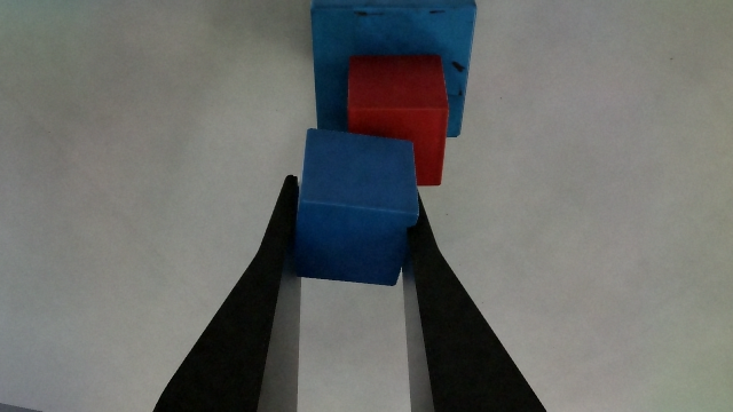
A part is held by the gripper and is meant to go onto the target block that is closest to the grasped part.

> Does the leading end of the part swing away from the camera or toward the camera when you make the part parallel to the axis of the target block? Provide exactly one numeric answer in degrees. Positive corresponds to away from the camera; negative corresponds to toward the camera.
1
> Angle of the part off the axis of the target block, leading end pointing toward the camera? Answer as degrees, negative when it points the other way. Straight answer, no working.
1
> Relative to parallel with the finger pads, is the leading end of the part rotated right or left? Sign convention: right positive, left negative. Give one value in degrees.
0
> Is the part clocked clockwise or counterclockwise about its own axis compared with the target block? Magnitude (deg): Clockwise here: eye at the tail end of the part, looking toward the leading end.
clockwise, 10°
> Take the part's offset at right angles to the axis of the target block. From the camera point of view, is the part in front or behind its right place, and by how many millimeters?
Behind, 1.1 mm
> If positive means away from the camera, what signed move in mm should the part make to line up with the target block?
-1.1 mm
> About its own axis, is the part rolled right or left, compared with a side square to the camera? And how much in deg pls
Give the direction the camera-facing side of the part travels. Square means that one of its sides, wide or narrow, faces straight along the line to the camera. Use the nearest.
right, 9°
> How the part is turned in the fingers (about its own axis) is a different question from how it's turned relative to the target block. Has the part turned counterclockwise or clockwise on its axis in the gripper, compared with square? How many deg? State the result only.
clockwise, 11°
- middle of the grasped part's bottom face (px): (352, 172)
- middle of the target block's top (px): (396, 149)
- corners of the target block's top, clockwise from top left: (347, 108), (450, 107), (441, 187), (348, 187)
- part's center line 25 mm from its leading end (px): (352, 236)
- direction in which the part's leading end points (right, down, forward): [-0.01, -0.70, 0.72]
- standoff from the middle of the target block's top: 8.3 mm
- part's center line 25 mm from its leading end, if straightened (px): (351, 235)
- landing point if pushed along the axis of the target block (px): (352, 154)
